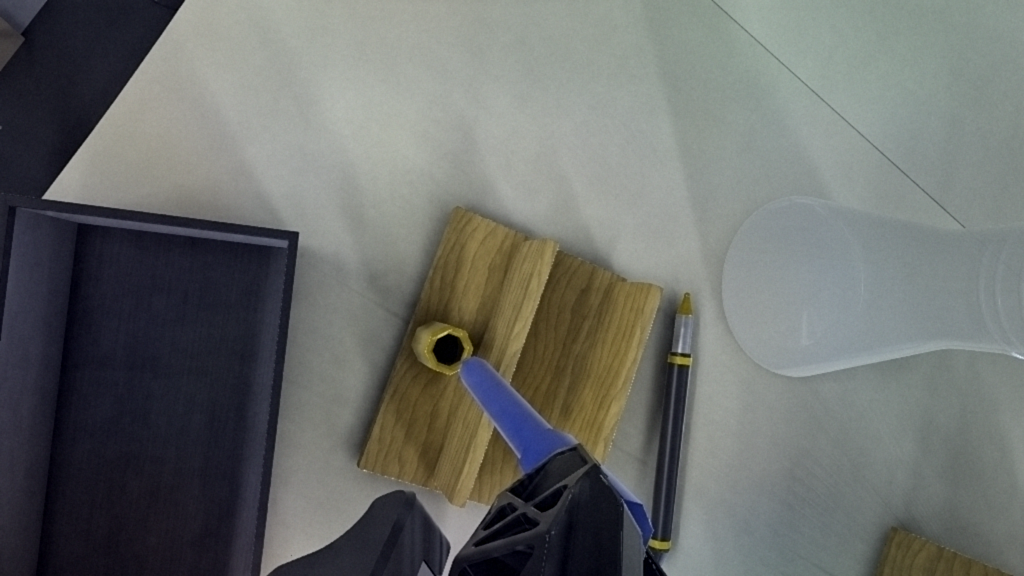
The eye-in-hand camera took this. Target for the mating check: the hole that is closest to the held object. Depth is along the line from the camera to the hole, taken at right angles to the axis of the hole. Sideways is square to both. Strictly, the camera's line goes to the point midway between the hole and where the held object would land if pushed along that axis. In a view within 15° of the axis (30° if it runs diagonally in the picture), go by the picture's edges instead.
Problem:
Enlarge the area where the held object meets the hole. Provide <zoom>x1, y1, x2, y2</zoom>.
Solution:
<zoom>410, 320, 510, 420</zoom>
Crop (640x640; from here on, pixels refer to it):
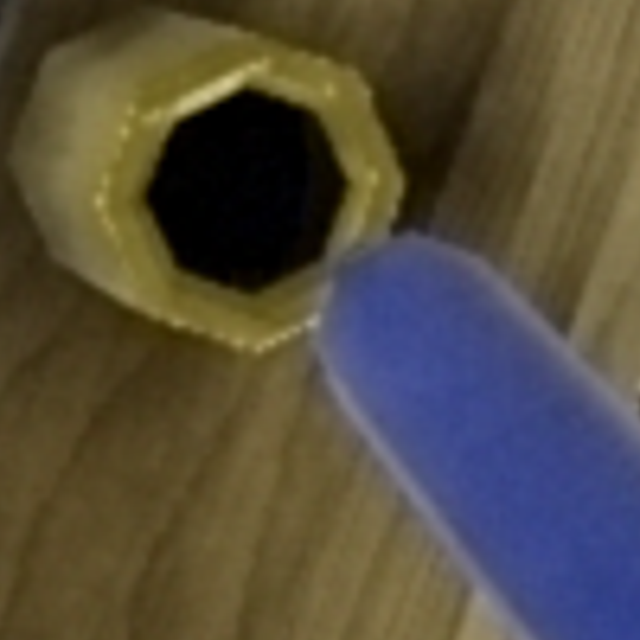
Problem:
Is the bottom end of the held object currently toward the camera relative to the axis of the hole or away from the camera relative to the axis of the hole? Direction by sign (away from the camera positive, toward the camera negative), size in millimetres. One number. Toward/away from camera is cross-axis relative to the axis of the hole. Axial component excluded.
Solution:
6.7
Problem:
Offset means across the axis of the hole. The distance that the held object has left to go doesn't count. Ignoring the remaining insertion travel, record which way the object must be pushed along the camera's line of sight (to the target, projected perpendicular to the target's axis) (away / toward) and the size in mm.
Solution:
Toward, 6.7 mm
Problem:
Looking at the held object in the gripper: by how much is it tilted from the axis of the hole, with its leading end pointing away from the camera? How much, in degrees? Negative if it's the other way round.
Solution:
0.5
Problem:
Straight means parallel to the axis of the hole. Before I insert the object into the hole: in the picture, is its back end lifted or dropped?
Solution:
Dropped
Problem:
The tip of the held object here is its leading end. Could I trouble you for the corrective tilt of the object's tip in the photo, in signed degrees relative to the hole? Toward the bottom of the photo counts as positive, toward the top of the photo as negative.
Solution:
+6.8°
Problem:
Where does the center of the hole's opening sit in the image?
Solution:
(252, 192)
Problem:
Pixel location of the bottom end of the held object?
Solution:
(357, 267)
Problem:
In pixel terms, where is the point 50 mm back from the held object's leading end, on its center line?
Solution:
(566, 510)
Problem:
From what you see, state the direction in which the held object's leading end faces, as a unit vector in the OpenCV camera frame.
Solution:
[-0.26, -0.12, 0.96]
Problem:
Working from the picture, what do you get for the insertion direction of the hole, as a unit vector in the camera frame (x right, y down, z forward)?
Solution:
[-0.32, -0.02, 0.95]
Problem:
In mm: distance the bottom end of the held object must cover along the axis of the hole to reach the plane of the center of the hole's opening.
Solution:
Unclear from nearly end-on: about 0 to 9 mm. A look from the side would settle it.
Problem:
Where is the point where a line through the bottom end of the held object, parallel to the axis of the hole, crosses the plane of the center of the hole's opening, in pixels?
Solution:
(343, 261)
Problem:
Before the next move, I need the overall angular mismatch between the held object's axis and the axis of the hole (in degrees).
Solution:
6.8°
